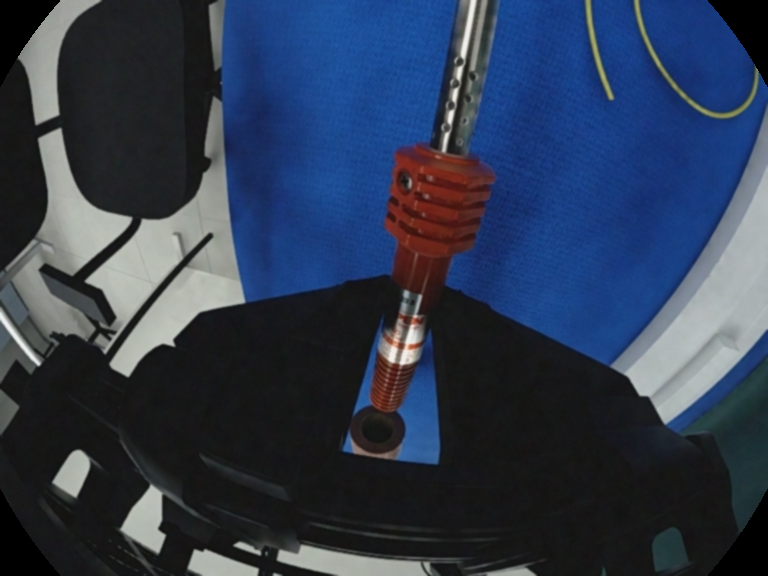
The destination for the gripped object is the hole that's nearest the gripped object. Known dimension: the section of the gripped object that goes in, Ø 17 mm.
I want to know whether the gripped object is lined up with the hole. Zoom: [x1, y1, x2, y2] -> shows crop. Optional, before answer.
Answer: [310, 310, 470, 470]
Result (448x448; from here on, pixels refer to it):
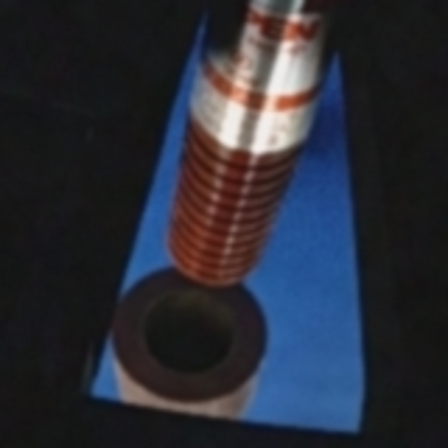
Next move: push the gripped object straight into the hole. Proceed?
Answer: Not yet. Tilt the gripped object's tail end 5° left and 2° to the near side, pivoting on its leading end. Move the gripped object 4 mm left and 3 mm to the near side. Then slide it straight in.
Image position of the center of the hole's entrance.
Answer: (189, 331)
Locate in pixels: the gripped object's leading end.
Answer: (214, 244)
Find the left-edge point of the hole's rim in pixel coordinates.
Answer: (143, 327)
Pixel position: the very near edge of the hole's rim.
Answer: (186, 372)
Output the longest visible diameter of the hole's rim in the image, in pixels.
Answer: 91
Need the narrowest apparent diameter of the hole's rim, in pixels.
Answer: 80
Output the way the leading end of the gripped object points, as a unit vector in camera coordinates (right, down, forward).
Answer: [-0.13, 0.77, 0.62]
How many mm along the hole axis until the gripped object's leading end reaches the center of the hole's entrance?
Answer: 34 mm
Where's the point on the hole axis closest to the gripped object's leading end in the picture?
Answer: (192, 256)
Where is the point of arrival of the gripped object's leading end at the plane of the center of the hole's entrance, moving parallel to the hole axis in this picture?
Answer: (207, 320)
